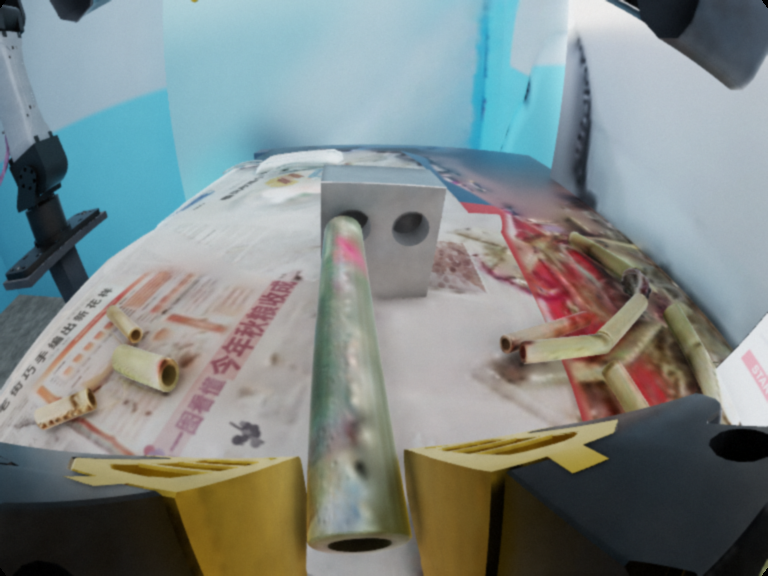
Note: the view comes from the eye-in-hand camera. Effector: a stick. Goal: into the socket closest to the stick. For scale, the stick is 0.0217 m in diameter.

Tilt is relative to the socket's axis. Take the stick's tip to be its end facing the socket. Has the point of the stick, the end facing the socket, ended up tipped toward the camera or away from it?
Away from it
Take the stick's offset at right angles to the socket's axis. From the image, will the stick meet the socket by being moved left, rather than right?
No
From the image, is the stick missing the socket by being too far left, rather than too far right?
Yes
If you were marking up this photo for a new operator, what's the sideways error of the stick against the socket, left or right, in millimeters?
Left, 5 mm
